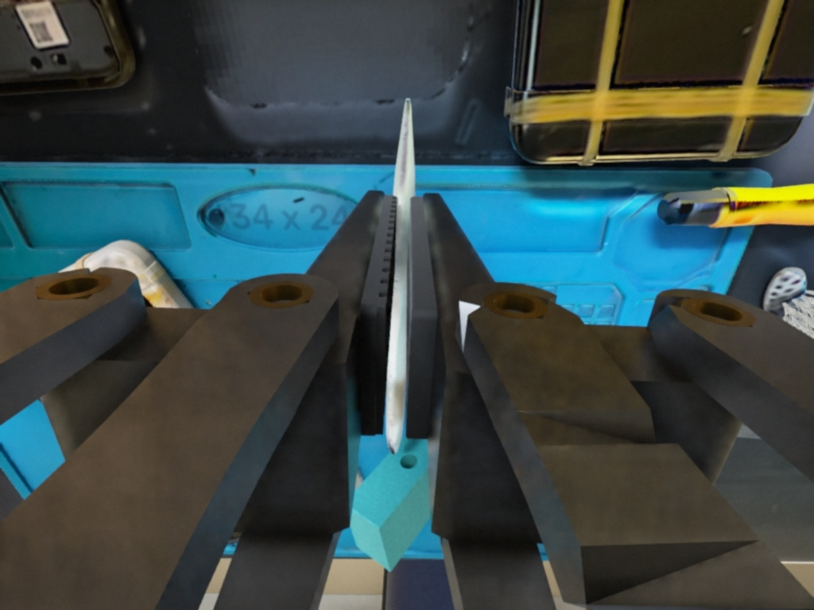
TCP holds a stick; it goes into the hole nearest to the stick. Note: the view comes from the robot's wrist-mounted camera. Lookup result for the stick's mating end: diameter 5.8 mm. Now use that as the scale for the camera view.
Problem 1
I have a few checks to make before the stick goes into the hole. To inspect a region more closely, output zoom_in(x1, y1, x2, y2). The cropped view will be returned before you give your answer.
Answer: zoom_in(360, 390, 460, 490)
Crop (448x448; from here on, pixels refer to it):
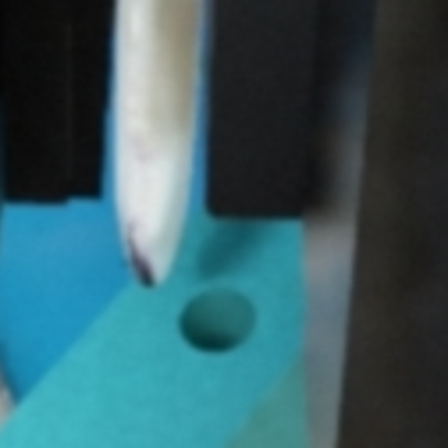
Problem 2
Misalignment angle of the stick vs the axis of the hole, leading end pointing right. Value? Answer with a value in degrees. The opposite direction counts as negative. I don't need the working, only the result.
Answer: -9
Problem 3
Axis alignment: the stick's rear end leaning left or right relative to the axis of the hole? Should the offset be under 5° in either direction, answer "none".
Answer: Right
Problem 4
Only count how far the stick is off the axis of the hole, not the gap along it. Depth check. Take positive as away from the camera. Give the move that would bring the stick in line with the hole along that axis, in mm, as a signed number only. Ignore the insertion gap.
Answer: +1
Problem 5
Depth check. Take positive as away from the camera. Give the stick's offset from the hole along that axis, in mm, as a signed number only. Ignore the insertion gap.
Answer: -1
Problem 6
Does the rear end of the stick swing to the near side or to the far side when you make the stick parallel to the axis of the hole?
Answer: Far side
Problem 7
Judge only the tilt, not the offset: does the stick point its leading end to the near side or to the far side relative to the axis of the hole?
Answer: Far side
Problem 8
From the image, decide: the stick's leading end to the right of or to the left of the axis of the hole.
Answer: Left
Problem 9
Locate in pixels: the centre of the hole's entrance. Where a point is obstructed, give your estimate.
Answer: [217, 320]
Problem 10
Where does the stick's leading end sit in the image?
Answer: [149, 279]
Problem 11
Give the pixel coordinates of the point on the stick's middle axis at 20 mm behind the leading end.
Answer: [156, 113]
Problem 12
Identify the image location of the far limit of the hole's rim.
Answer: [210, 289]
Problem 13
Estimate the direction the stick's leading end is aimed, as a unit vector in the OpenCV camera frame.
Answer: [-0.04, 0.82, 0.57]
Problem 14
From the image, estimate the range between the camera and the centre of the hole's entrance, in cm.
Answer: 18.0 cm
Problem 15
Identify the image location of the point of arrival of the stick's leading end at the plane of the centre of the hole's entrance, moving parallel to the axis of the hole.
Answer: [162, 343]
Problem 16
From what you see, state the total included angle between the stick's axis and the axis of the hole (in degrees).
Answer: 10°
